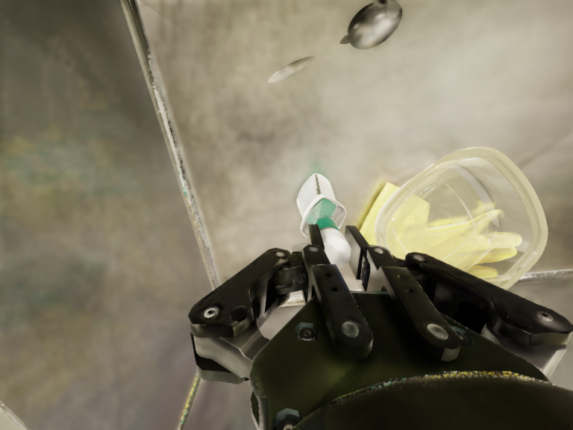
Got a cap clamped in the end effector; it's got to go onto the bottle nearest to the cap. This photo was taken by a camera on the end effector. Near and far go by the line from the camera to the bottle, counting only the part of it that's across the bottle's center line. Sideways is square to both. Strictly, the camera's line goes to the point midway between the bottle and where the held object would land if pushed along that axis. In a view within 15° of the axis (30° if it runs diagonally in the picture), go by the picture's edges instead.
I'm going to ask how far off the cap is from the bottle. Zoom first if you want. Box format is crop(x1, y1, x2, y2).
crop(290, 180, 390, 280)
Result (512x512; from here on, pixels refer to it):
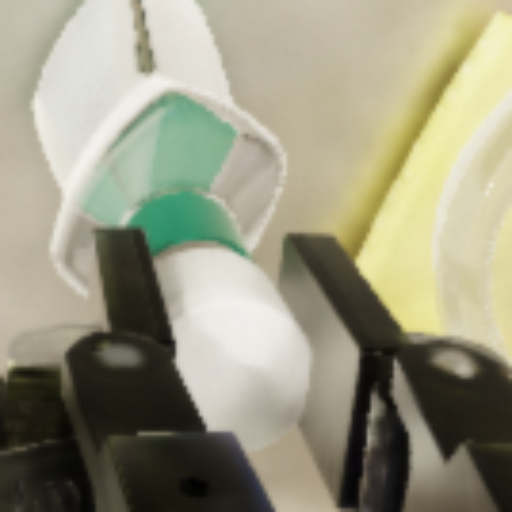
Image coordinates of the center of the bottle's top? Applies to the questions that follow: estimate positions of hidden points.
(195, 293)
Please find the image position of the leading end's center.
(201, 322)
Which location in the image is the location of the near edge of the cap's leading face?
(177, 252)
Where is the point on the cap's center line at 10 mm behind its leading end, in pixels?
(215, 352)
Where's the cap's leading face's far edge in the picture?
(224, 389)
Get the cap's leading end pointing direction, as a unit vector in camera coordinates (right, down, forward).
[-0.01, -0.29, 0.96]
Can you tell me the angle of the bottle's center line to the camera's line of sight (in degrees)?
30
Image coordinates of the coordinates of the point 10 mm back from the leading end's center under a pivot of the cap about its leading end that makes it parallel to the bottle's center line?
(213, 359)
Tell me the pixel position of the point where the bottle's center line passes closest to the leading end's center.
(209, 334)
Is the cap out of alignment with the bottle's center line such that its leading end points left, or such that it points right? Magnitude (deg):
3° left
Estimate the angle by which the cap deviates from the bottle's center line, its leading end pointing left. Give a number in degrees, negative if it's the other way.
3
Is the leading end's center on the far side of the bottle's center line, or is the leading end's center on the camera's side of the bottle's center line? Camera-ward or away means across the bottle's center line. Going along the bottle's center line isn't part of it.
camera's side
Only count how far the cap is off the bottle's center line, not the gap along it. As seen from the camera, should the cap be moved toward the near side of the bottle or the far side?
far
